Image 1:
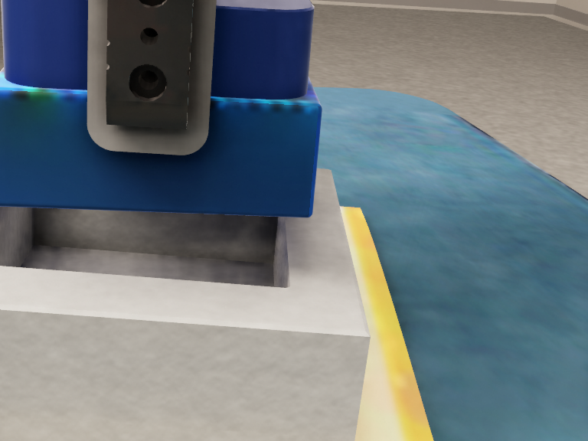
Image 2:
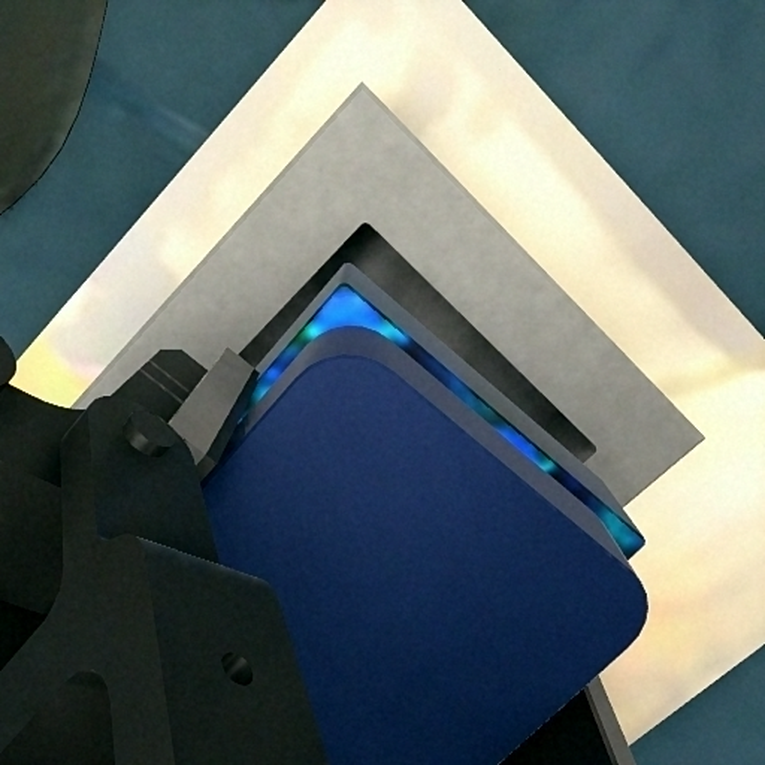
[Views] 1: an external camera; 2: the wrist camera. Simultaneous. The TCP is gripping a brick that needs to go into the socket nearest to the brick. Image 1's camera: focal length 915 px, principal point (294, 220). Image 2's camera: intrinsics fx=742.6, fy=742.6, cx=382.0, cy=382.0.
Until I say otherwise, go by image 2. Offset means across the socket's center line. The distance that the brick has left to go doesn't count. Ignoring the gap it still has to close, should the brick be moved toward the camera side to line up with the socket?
Yes

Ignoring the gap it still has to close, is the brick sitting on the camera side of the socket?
No

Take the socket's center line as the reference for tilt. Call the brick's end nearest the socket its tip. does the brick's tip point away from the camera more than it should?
yes

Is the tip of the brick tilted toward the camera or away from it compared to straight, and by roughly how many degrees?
Away from the camera, 1.7°

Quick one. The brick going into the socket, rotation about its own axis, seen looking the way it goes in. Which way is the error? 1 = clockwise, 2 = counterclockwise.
2

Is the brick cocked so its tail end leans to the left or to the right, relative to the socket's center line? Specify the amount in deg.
Right, 0.5 degrees
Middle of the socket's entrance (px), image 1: (144, 215)
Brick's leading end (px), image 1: (161, 161)
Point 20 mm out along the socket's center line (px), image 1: (148, 132)
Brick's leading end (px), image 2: (367, 498)
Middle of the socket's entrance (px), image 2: (370, 453)
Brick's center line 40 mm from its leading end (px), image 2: (366, 625)
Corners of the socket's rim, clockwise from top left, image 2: (365, 219), (599, 449), (374, 645), (140, 456)
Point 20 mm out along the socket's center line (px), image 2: (369, 498)
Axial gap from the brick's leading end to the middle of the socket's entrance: 12.6 mm
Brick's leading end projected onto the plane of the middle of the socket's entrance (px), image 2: (367, 469)
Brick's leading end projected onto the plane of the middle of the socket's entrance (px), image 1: (158, 212)

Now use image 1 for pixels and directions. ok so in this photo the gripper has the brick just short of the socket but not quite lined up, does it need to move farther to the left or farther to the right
farther to the left

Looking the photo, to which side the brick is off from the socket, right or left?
Right

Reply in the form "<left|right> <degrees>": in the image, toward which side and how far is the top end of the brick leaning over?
left 1.6

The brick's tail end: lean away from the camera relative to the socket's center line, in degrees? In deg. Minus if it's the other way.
-0.6
